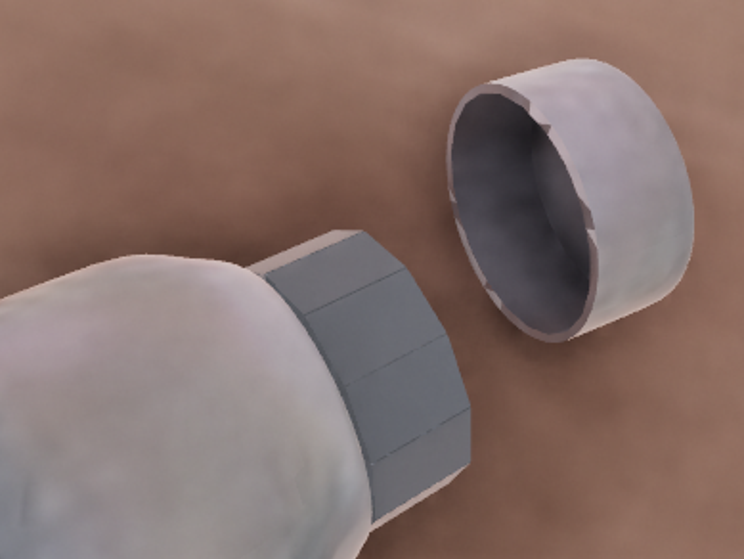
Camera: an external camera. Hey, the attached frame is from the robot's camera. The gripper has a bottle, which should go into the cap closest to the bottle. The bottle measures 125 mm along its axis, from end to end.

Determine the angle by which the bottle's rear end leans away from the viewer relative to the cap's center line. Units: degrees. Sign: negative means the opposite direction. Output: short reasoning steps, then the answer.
If it were straight, the bottle would be seen about 71° from end-on
It's seen about 67° from end-on
Its rear end leans 71 - 67 = 4° toward the viewer, so its leading end points away from the viewer
=> -4
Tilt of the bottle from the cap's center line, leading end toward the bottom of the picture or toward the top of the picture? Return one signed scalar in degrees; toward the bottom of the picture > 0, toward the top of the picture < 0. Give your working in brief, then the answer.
Leading end at x=390, y=354
30 mm back along its center line: x=158, y=476
If it were straight, that would be at x=145, y=451
The difference has a component of 27.0 px toward the bottom of the picture
At about 9.47 px/mm, that's 27.0 / 9.47 = 2.9 mm
Its rear end leans asin(2.9 / 30) = 6° that way, so its leading end points toward the top of the picture
=> -6
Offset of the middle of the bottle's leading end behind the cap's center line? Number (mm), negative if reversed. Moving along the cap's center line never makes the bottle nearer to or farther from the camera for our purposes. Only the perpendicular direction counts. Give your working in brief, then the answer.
Leading end at x=390, y=354, cap at x=514, y=213
Gap along the axis ≈ 25.3 mm
Pushed straight in, it lands at x=558, y=287
Its miss has a component of 15.7 px toward the viewer
Scale that way ≈ 3.49 px/mm
Offset = 15.7 / 3.49 = 4.5 mm
=> -4.5
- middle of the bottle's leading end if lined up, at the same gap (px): x=349, y=271
